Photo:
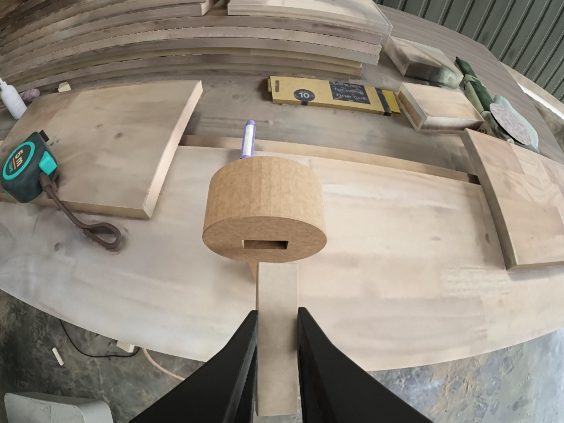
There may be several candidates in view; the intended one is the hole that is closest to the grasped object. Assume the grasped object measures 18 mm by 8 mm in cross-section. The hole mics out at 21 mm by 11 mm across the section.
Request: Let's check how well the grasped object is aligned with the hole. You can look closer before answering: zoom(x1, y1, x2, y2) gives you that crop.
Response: zoom(130, 193, 360, 423)
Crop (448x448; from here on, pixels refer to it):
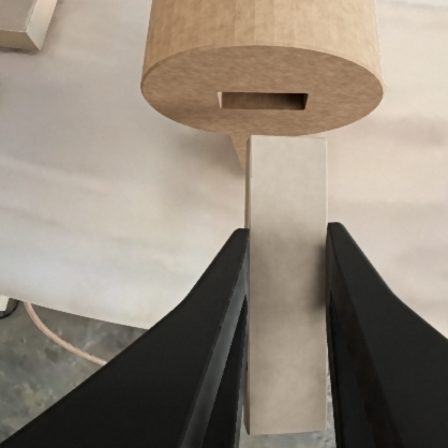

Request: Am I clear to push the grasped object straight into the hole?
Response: No. Tilt the grasped object's tail end 7° toward the viewer, pivoting on its leading end. Turn it 8° anticlockwise, as seen from its tail end. Move the grasped object 5.5 mm to the left and 1.9 mm toward the viewer. Then slide it straight in.

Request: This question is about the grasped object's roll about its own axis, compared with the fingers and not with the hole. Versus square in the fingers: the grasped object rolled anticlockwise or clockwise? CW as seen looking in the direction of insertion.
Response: Clockwise

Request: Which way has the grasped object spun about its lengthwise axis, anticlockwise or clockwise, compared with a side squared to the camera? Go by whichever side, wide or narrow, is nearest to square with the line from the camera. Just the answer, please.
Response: Clockwise
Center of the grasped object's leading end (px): [286, 138]
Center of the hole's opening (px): [262, 101]
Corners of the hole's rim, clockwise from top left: [217, 91], [308, 93], [304, 110], [220, 108]
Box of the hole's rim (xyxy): [217, 91, 308, 110]
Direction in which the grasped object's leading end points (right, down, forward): [0.00, -0.93, 0.37]
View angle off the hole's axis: 68°
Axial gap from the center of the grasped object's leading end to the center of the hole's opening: 8.8 mm
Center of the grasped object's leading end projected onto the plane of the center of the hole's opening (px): [285, 104]
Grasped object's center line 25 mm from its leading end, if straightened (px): [287, 244]
